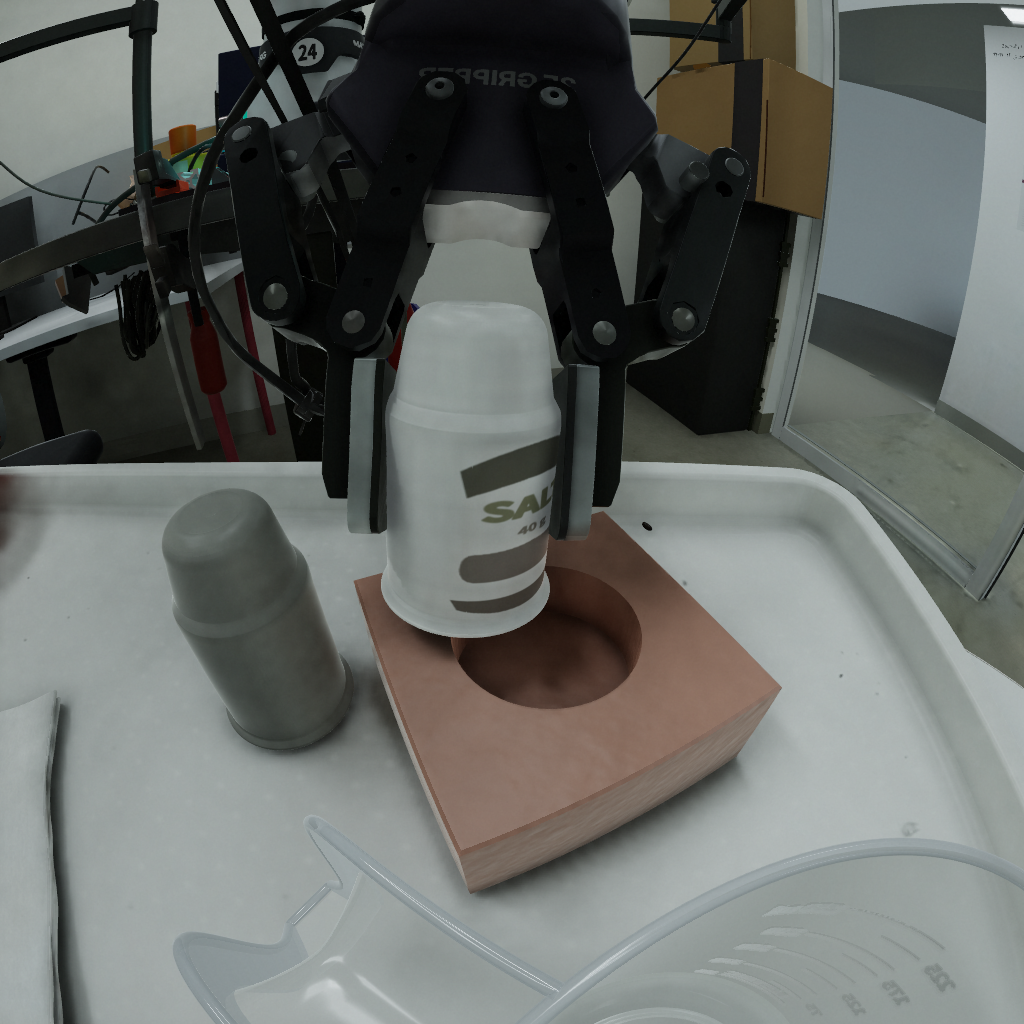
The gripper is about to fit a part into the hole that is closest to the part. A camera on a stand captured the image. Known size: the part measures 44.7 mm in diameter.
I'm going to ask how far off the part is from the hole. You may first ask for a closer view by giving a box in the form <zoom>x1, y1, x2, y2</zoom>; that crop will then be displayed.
<zoom>120, 230, 750, 860</zoom>
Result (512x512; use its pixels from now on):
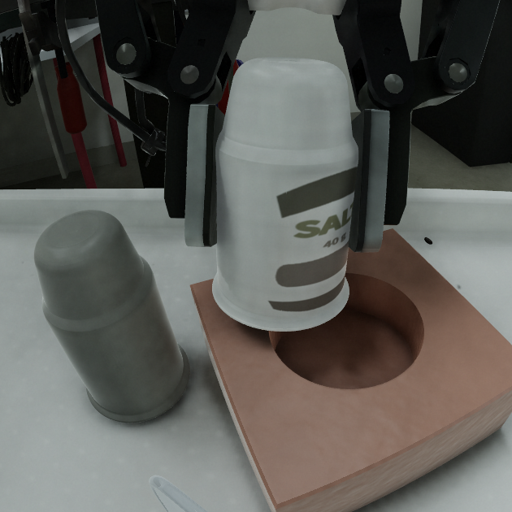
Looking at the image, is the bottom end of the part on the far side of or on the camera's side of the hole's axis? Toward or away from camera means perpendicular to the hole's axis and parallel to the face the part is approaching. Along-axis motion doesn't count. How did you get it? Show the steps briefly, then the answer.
Bottom at (280, 290), hole at (347, 323)
Gap along the axis ≈ 3.8 mm
Pushed straight in, it lands at (281, 298)
Its miss has a component of 25.6 px away from the camera
Scale that way ≈ 2.22 px/mm
Offset = 25.6 / 2.22 = 11.5 mm
So: far side
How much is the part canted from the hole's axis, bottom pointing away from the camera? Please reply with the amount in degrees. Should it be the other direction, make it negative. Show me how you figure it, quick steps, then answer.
If it were straight, the part would be seen about 47° from end-on
It's seen about 54° from end-on
Its back end leans 54 - 47 = 7° away from the camera, so its bottom points towards the camera
So: -7
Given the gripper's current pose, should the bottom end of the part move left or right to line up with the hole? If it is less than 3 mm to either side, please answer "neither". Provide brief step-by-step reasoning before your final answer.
Bottom at (280, 290), hole at (347, 323)
Gap along the axis ≈ 3.8 mm
Pushed straight in, it lands at (281, 298)
Its miss has a component of 65.9 px left
Scale that way ≈ 3.09 px/mm
Offset = 65.9 / 3.09 = 21.3 mm
So: right
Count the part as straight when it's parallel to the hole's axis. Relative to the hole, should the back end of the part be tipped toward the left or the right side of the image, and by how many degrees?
Toward the left side, 4 degrees
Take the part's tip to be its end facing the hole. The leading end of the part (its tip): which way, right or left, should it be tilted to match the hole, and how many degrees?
Right, 4°
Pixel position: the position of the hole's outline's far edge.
(342, 272)
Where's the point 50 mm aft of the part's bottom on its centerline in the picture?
(286, 140)
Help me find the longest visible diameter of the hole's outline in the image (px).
156 px
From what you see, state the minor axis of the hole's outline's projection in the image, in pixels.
115 px
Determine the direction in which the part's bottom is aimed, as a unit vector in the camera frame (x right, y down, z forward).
[-0.08, 0.88, 0.46]
